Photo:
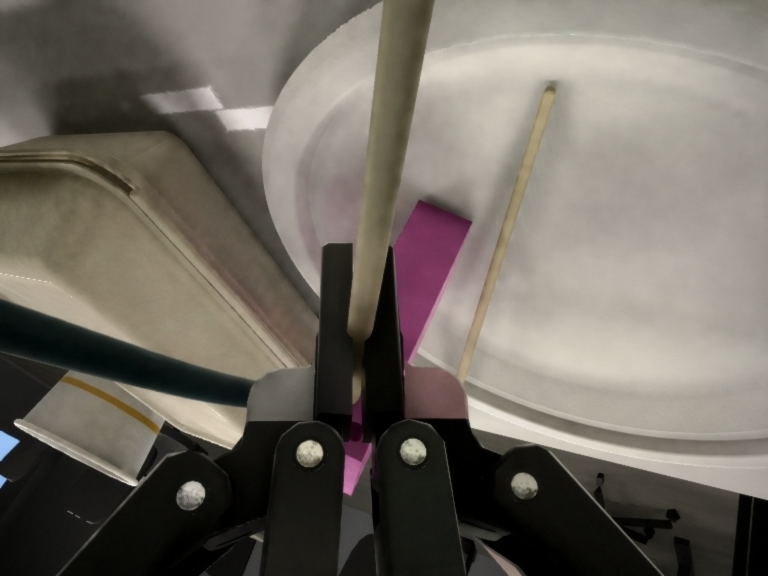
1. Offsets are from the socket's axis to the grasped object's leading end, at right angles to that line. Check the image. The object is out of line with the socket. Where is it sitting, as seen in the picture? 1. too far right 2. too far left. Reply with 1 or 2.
2
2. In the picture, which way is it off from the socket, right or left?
left
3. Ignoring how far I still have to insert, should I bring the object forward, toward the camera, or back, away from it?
I should bring it forward.
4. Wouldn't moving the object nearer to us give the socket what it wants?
Yes
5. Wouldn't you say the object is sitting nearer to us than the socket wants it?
No
